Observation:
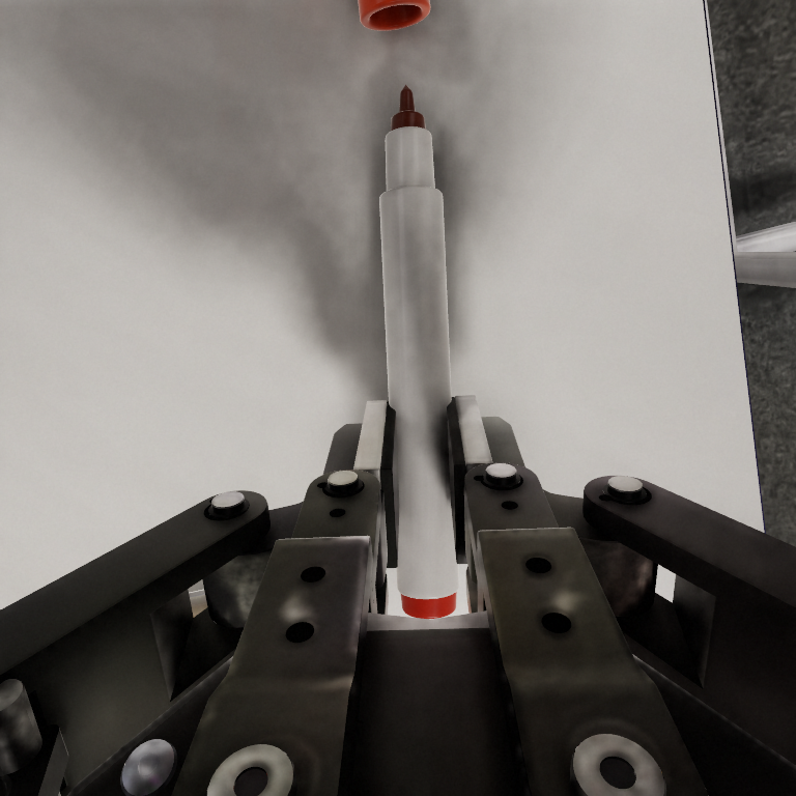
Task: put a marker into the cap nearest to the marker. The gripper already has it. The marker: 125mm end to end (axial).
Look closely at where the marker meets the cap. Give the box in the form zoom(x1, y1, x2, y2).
zoom(280, 0, 580, 300)
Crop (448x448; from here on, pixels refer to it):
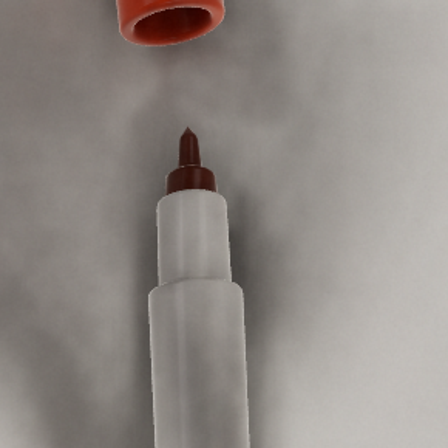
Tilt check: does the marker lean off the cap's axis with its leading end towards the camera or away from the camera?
away
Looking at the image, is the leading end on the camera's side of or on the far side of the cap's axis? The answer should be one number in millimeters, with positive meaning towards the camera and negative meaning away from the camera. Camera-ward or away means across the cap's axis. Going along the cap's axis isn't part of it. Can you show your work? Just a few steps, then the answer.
Leading end at (188, 125), cap at (172, 25)
Gap along the axis ≈ 14.3 mm
Pushed straight in, it lands at (174, 24)
Its miss has a component of 1.2 px towards the camera
Scale that way ≈ 2.54 px/mm
Offset = 1.2 / 2.54 = 0.5 mm
So: 0.5
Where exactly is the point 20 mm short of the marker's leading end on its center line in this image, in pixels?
(193, 254)
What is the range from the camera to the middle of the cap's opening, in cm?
16.0 cm
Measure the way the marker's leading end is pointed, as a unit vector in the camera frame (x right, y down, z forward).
[-0.05, -1.00, -0.03]
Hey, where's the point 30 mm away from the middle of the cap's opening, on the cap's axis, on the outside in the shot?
(199, 232)
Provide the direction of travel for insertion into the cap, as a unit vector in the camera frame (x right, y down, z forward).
[-0.15, -0.96, -0.24]
